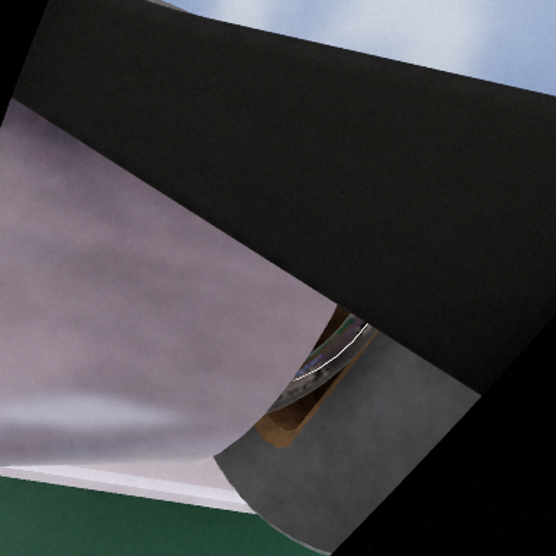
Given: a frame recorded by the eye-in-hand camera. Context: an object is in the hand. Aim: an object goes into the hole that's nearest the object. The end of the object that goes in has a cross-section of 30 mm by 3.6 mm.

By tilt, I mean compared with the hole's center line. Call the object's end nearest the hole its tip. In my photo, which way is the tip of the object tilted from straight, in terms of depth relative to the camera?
Toward the camera
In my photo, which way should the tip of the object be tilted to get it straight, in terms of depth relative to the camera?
Away from the camera
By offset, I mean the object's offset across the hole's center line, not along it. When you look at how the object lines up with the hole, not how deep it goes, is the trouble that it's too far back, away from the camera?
No
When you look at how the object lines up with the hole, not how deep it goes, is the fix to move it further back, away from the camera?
Yes
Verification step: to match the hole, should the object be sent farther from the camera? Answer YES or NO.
YES
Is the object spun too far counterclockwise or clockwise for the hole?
Counterclockwise
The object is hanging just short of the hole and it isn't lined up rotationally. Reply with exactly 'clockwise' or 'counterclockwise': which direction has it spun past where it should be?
counterclockwise
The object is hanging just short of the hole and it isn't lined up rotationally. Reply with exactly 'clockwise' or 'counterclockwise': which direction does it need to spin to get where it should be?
clockwise
